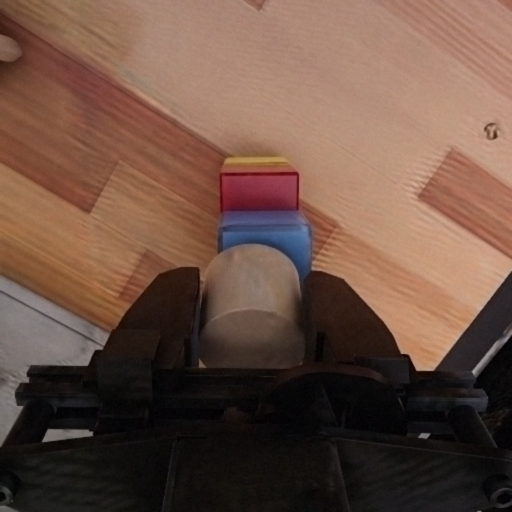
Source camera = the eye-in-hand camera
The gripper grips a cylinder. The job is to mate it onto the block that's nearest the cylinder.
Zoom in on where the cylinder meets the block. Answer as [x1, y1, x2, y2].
[170, 200, 380, 410]
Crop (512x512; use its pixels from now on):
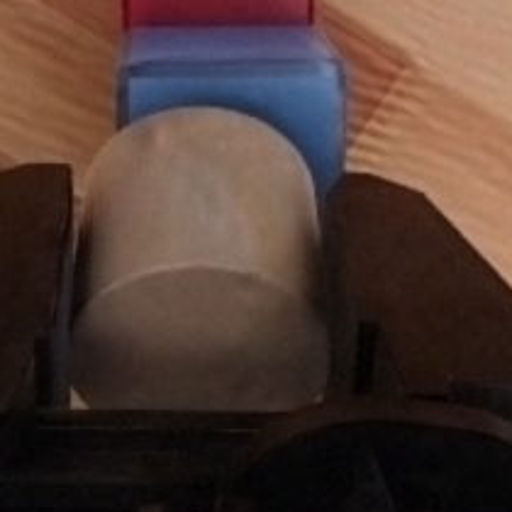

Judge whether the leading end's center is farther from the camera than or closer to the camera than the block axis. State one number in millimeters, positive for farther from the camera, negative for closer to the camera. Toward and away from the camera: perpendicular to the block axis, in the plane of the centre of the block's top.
1.1

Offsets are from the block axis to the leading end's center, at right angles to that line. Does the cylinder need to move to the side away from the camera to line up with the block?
No

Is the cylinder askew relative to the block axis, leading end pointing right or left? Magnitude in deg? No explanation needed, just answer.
right, 4°

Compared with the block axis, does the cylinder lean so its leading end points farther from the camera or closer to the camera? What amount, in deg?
closer, 21°

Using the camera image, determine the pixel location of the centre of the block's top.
[232, 172]

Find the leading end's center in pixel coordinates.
[198, 198]

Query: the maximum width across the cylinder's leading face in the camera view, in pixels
230 px

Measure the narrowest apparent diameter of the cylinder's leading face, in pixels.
179 px

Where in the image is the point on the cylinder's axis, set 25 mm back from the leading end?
[198, 339]

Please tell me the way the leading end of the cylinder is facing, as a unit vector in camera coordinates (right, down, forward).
[-0.01, -0.59, 0.81]

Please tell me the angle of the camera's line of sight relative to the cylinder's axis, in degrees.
39°

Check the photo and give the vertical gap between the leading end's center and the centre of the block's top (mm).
6.1 mm

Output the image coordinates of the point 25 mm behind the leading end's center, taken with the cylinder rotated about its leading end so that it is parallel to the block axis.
[204, 268]

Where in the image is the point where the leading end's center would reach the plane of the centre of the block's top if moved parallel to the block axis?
[197, 184]
